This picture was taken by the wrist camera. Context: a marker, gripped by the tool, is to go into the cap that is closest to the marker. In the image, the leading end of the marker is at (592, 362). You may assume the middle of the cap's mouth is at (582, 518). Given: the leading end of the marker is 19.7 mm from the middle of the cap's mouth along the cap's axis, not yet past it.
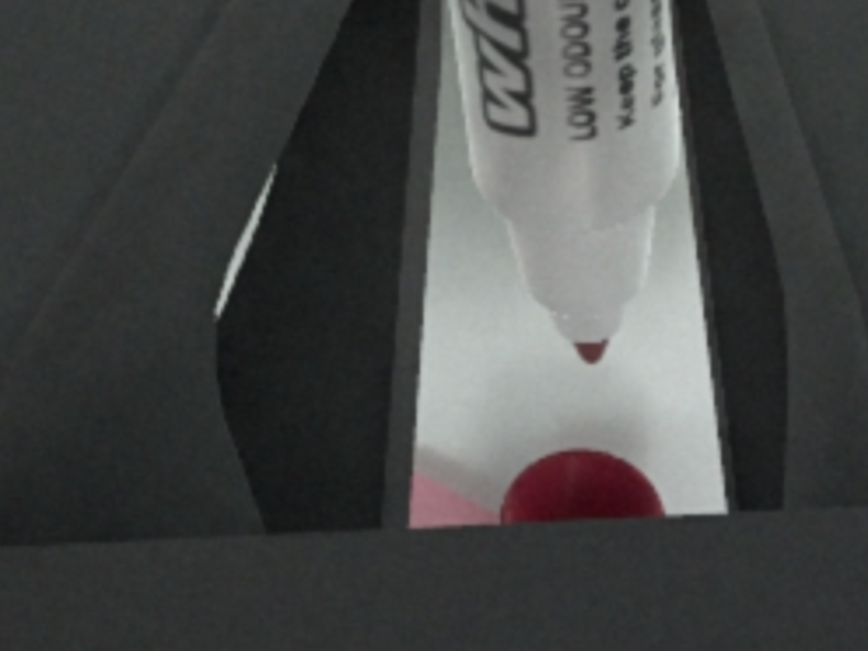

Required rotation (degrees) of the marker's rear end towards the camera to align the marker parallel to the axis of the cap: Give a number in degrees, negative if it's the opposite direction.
-1
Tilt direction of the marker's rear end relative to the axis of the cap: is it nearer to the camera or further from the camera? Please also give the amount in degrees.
nearer, 1°
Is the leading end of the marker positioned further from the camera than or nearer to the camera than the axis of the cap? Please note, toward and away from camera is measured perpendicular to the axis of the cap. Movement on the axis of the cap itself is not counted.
further
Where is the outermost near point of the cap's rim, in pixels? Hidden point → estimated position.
(577, 585)
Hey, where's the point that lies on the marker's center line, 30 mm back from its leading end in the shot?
(572, 113)
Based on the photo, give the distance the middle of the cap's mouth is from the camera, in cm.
16.9 cm
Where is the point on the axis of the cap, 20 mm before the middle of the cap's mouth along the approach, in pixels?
(593, 378)
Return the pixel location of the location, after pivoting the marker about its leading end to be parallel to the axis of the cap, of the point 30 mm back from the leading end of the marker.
(611, 108)
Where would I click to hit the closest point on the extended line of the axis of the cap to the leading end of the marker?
(593, 380)
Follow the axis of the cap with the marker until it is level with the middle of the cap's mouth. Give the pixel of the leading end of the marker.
(582, 499)
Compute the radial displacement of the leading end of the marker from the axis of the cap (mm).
2 mm
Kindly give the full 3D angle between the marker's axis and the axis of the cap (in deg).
6°
